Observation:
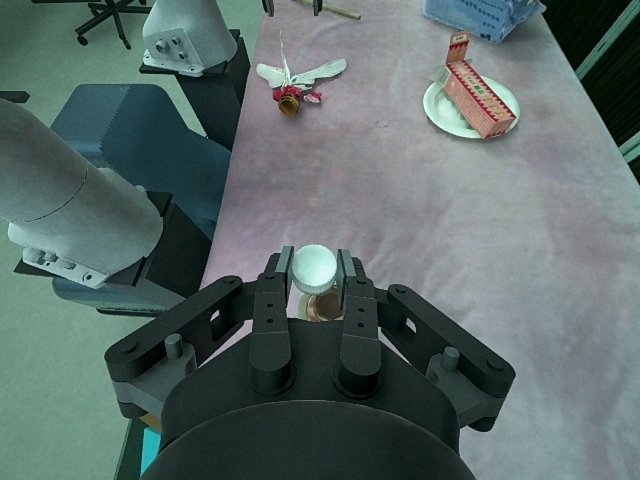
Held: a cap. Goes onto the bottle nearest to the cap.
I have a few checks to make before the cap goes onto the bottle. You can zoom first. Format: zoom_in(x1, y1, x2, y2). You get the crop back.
zoom_in(250, 210, 390, 350)
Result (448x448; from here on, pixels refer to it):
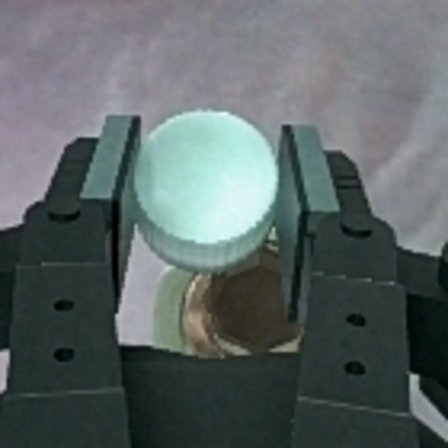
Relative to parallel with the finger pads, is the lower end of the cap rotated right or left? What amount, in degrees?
1° right
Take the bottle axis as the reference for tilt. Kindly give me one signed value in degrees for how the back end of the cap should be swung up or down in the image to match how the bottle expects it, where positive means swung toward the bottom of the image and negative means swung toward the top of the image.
+4°
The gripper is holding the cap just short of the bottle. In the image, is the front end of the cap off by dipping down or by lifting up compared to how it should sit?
down
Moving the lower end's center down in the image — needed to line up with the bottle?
yes
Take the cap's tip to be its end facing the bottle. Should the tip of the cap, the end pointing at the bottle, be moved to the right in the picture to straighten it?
Yes
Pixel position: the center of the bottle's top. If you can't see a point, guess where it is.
[257, 297]
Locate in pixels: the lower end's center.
[205, 206]
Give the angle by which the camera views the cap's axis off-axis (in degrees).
22
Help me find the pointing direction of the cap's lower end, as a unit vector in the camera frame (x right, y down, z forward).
[-0.03, 0.49, 0.87]
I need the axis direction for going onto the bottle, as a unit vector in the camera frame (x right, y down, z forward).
[0.05, 0.43, 0.90]
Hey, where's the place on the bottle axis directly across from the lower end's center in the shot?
[256, 279]
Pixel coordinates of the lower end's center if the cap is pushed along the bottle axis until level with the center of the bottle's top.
[209, 228]
